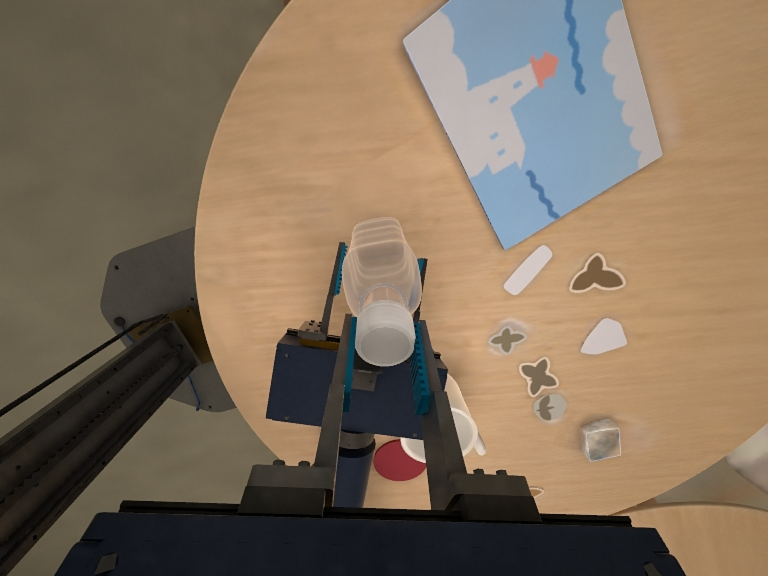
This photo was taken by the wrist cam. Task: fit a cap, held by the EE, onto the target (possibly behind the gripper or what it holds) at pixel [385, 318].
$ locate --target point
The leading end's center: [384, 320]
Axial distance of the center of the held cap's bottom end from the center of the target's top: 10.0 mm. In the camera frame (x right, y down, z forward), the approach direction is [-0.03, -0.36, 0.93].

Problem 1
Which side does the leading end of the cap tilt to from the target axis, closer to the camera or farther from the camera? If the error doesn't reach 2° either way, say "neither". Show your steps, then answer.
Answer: If it were straight, the cap would be seen about 27° from end-on
It's seen about 38° from end-on
Its back end leans 38 - 27 = 11° farther from the camera, so its leading end points closer to the camera
Answer: Closer

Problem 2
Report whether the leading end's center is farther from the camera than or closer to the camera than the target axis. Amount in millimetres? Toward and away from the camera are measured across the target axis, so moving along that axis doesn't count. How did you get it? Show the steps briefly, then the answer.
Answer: Leading end at [384, 320], target at [385, 318]
Gap along the axis ≈ 10.0 mm
Pushed straight on, it lands at [383, 313]
Its miss has a component of 5.0 px closer to the camera
Scale that way ≈ 1.46 px/mm
Offset = 5.0 / 1.46 = 3.4 mm
Answer: Closer, 3.4 mm
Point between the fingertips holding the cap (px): [384, 328]
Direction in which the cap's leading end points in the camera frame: [-0.02, -0.53, 0.85]
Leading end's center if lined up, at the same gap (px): [385, 325]
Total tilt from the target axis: 11°
